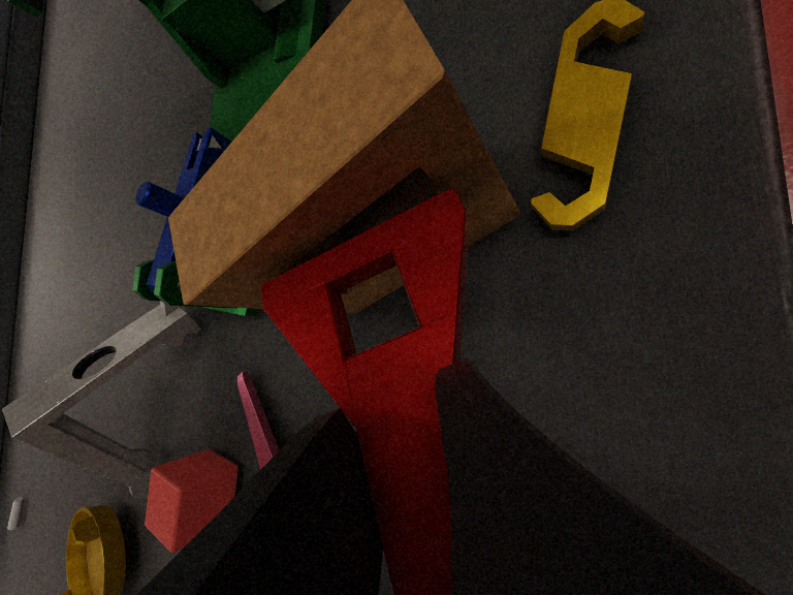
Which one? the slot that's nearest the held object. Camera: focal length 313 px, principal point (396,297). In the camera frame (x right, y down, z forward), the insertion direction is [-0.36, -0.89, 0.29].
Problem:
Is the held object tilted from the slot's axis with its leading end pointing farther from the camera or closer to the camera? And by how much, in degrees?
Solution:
8° farther

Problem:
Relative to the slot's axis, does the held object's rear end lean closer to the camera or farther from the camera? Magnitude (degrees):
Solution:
8° closer

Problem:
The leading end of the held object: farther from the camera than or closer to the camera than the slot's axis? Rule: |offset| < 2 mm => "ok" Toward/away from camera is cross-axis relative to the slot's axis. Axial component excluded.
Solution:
Closer

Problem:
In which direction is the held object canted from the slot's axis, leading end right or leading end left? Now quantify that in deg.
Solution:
3° right

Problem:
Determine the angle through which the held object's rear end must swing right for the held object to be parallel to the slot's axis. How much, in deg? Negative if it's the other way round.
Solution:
+3

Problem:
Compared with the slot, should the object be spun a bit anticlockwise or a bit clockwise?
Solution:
anticlockwise

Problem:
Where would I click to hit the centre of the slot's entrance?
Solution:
(342,237)

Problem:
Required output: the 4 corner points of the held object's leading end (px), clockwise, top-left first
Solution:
(259,284), (453,185), (458,204), (278,294)

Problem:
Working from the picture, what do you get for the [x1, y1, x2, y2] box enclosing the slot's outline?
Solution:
[267, 166, 434, 286]

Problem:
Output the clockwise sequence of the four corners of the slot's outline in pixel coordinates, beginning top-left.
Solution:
(267,283), (419,166), (434,181), (289,286)

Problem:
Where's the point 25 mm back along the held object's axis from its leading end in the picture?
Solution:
(380,325)

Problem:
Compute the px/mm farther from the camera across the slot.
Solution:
1.7

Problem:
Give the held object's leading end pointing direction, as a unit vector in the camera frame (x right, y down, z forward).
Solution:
[-0.29, -0.85, 0.43]

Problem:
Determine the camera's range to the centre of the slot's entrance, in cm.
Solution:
9.7 cm

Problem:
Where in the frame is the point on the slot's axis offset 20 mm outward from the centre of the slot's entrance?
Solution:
(364,296)

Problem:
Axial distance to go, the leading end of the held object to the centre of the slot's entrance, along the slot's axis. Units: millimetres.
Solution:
7 mm

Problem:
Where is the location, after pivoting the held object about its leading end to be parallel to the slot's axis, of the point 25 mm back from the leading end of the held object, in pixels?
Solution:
(387,327)

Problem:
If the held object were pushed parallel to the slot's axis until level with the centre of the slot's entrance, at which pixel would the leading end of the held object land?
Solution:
(349,226)
